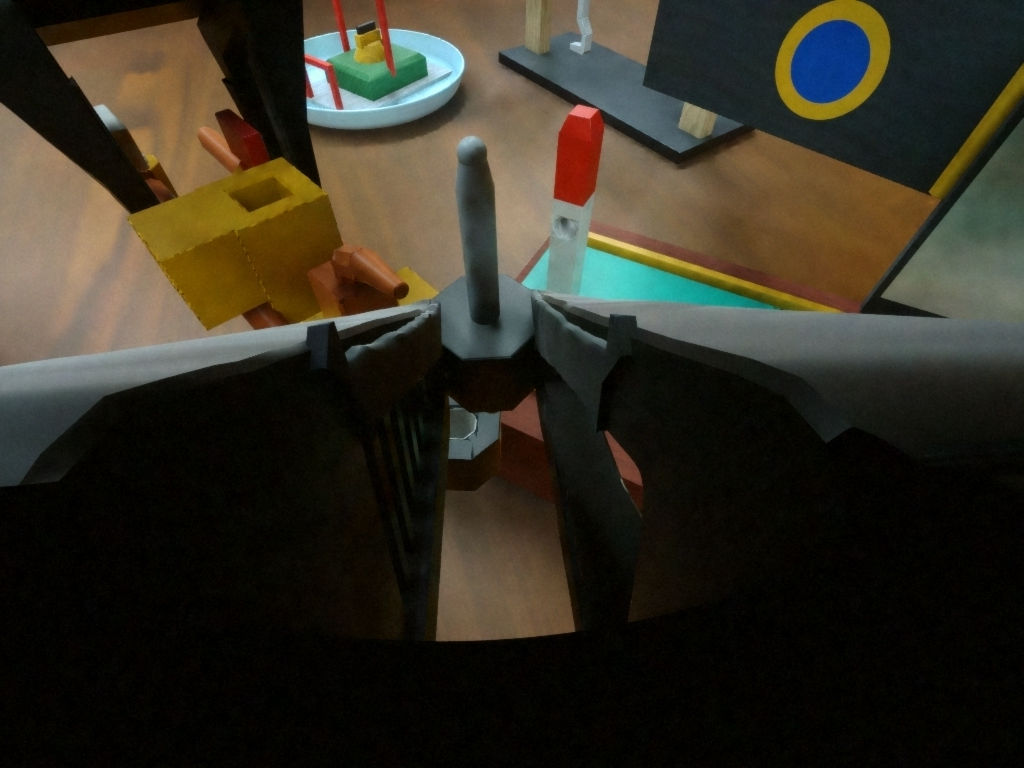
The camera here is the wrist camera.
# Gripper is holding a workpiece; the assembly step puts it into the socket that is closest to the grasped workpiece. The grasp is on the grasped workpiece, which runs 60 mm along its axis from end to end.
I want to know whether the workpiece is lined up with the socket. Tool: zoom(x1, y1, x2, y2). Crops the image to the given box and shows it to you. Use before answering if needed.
zoom(390, 320, 580, 510)
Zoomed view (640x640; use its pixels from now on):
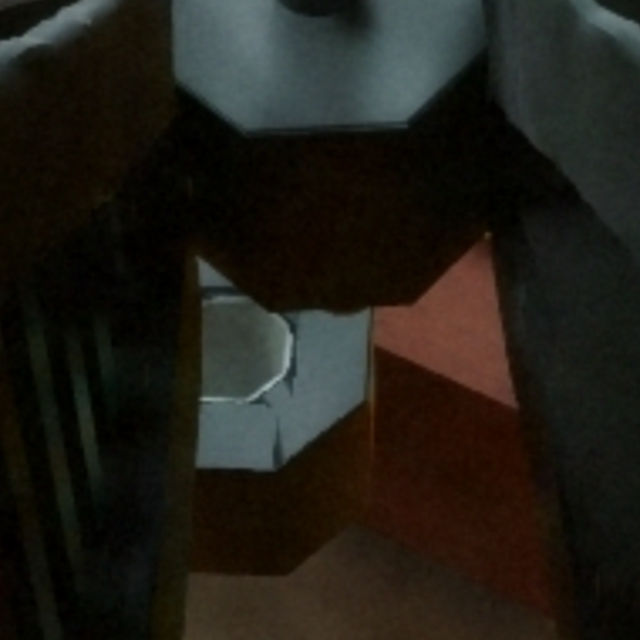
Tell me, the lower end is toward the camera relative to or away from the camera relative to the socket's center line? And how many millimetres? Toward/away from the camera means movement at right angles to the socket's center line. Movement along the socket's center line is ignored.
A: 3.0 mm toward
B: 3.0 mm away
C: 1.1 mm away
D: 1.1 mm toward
A
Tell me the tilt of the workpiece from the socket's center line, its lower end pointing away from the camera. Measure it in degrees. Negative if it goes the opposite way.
4.3
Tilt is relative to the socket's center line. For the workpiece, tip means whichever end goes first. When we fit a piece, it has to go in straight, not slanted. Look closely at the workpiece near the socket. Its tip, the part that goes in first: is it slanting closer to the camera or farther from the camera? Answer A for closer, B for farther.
B
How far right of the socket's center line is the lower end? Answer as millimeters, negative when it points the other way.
8.1
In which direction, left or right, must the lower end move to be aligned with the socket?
left
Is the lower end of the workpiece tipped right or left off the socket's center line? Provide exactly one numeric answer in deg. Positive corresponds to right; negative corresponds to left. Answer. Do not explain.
1.3
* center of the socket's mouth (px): (228, 344)
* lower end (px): (344, 285)
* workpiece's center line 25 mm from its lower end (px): (324, 41)
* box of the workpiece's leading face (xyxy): [299, 247, 389, 324]
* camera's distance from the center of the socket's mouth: 11.8 cm
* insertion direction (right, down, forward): [-0.01, 0.61, 0.80]
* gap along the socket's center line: 10.2 mm
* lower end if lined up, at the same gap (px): (216, 259)
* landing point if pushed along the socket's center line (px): (348, 369)
